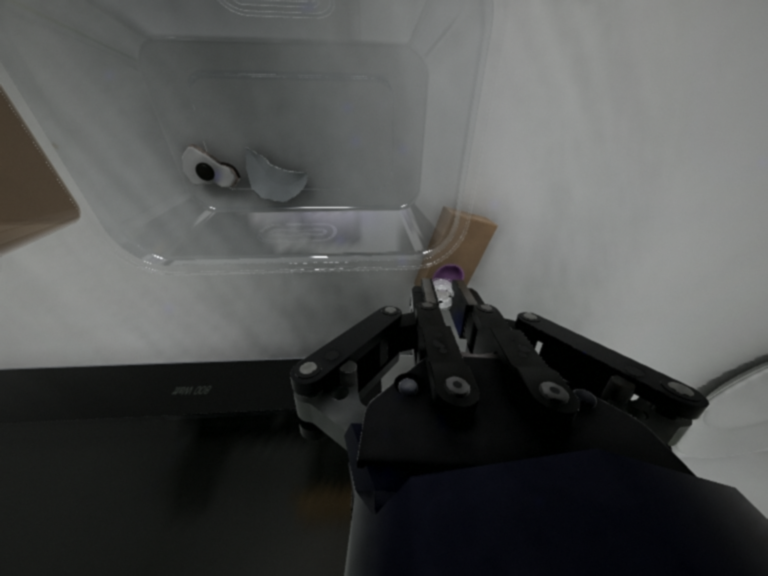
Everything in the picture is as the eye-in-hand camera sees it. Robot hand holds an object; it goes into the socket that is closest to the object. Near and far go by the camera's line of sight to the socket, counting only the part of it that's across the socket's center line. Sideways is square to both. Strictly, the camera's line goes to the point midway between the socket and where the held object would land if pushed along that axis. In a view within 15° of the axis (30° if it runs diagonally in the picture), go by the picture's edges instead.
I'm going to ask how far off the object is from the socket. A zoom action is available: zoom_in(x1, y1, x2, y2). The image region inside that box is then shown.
zoom_in(380, 260, 480, 360)
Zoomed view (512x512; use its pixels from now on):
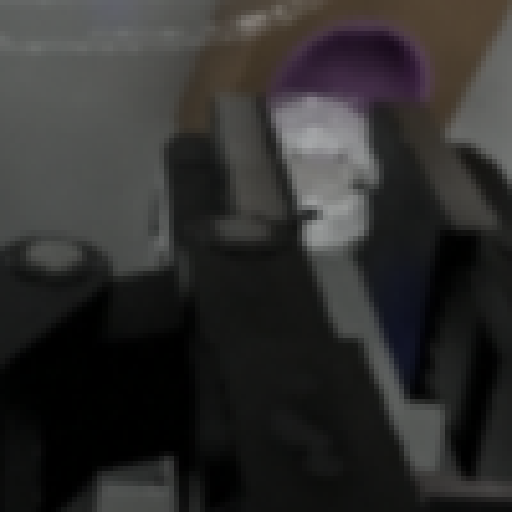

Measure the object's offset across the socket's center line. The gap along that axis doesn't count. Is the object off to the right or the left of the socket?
It's off to the left.

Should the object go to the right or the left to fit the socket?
It should go to the right.

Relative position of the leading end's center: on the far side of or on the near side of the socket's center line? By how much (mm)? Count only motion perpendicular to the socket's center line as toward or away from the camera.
Near side, 6.3 mm

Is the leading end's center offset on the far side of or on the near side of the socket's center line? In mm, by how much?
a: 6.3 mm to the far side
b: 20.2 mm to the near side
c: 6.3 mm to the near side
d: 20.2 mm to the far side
c

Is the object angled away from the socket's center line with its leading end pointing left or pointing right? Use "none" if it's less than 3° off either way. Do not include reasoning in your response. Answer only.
Right

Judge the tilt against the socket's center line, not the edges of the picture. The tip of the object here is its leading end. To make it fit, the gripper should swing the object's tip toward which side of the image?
Left
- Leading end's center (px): [312, 146]
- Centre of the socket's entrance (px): [349, 94]
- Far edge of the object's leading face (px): [340, 199]
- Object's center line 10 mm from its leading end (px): [315, 192]
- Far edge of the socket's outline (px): [376, 147]
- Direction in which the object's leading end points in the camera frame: [0.14, -0.58, 0.80]
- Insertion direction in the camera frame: [-0.07, -0.53, 0.84]
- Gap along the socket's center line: 15.6 mm
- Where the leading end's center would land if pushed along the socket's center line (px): [283, 87]
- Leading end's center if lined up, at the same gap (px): [383, 153]
